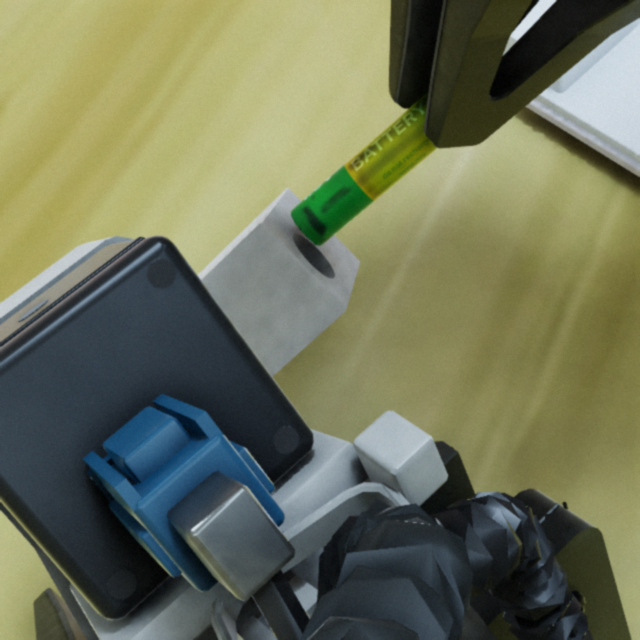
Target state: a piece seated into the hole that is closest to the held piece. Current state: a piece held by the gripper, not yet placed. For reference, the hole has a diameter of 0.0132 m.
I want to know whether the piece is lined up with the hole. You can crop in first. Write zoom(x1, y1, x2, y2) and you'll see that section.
zoom(220, 130, 440, 350)
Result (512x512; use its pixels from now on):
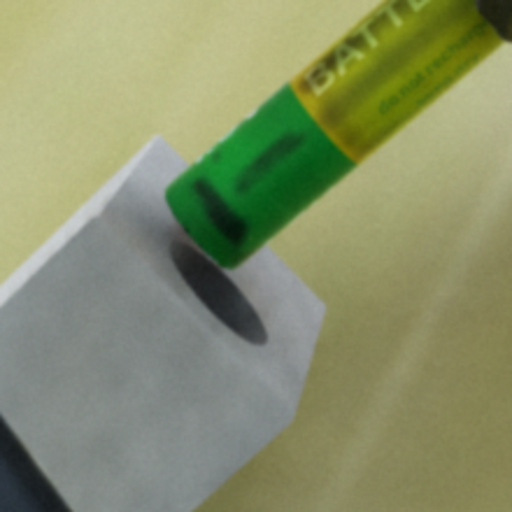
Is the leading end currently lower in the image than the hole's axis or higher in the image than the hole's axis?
Higher
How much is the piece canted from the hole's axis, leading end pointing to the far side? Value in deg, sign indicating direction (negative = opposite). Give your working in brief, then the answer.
If it were straight, the piece would be seen about 75° from end-on
It's seen about 79° from end-on
Its back end leans 79 - 75 = 4° to the far side, so its leading end points to the near side
Answer: -4
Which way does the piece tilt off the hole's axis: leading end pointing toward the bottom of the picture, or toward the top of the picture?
Up
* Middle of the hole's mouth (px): (218, 293)
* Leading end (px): (197, 231)
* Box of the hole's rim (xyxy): [169, 241, 267, 345]
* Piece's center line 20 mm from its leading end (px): (356, 94)
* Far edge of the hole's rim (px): (231, 280)
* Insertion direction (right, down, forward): [-0.71, 0.64, 0.30]
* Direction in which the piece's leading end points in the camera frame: [-0.75, 0.62, 0.24]
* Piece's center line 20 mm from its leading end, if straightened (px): (348, 88)
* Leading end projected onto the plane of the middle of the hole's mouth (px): (181, 246)
